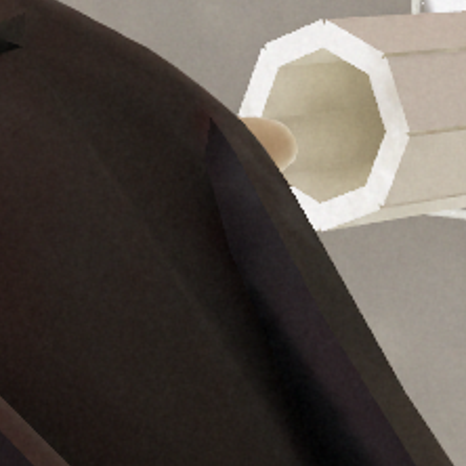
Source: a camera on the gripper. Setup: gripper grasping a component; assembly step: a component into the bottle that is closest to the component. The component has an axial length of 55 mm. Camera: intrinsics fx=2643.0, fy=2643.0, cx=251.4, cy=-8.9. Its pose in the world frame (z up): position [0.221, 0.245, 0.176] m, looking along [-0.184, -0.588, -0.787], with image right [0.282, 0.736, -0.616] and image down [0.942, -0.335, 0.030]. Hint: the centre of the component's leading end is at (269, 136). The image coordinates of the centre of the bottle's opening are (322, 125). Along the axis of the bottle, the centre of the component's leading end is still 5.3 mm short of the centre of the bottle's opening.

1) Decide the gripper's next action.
Tilt the component's tail end 8° toward the top of the picture and 19° further from the camera, pivoting on its leading end. Then guide it straight in.

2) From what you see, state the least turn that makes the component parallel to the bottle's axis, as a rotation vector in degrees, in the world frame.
[17, -12, 0]

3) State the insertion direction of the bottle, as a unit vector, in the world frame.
[0.00, 0.00, -1.00]

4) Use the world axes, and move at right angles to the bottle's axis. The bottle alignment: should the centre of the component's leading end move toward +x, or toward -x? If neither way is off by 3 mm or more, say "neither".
neither
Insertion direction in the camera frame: [0.62, -0.03, 0.79]
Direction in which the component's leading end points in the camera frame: [0.31, -0.13, 0.94]
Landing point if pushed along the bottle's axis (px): (330, 129)
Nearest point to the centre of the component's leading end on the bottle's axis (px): (261, 132)
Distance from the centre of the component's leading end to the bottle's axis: 1 mm
